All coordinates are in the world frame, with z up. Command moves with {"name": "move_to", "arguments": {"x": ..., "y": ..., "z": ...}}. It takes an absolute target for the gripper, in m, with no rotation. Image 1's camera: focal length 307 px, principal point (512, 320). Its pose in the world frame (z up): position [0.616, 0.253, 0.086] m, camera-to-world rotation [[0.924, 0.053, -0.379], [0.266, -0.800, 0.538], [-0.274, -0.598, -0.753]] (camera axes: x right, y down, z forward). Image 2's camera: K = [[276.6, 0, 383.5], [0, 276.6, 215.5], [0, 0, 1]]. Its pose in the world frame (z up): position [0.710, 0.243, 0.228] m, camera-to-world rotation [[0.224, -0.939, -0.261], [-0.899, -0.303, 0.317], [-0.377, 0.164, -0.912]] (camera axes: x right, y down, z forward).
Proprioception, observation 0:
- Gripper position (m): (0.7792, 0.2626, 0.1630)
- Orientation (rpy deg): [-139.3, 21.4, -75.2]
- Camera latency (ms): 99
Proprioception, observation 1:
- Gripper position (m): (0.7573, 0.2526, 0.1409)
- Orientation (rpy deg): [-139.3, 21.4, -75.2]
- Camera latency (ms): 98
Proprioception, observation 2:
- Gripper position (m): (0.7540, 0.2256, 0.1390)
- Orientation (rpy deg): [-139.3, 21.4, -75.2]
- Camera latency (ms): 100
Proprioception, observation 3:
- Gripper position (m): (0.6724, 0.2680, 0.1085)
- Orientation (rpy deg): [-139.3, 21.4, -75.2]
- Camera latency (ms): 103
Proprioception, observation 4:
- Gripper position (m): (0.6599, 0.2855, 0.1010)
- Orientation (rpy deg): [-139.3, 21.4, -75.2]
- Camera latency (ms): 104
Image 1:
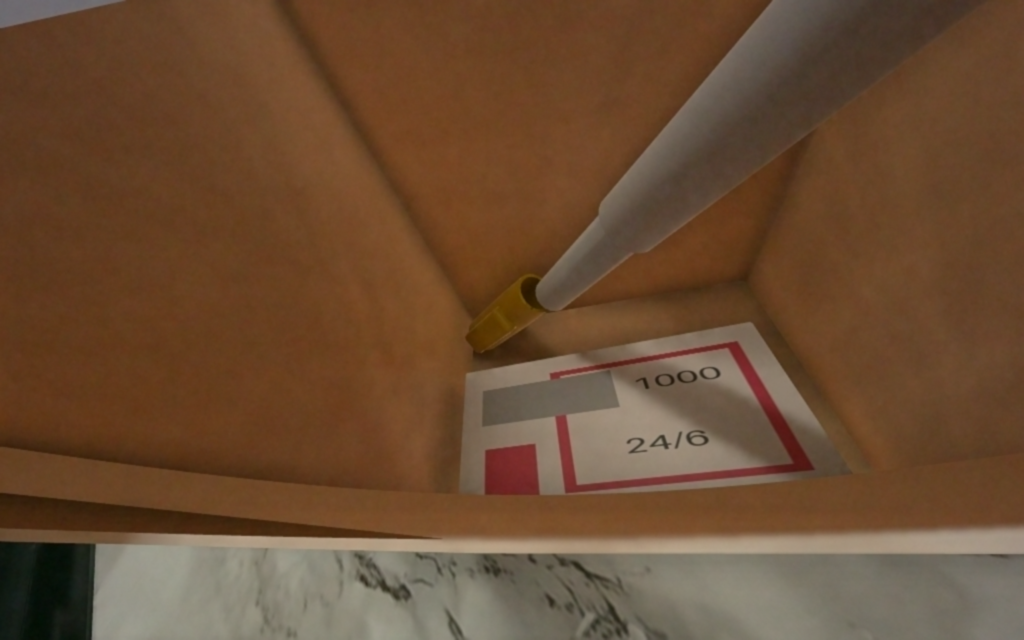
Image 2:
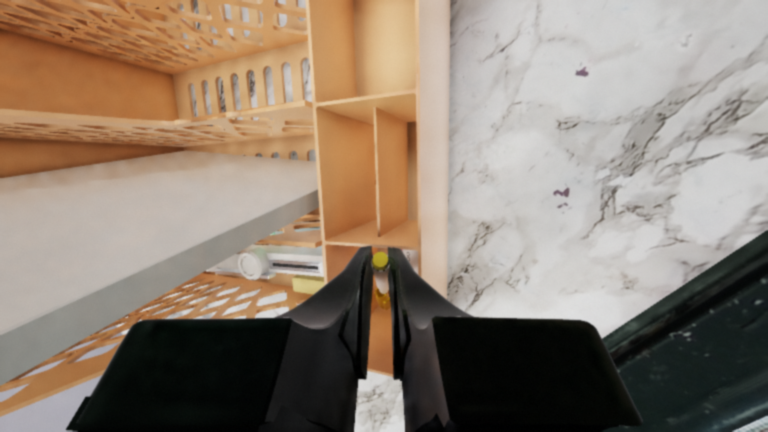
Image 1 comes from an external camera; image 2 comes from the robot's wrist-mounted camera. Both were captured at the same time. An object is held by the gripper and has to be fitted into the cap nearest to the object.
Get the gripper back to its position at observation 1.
{"name": "move_to", "arguments": {"x": 0.7573, "y": 0.2526, "z": 0.1409}}
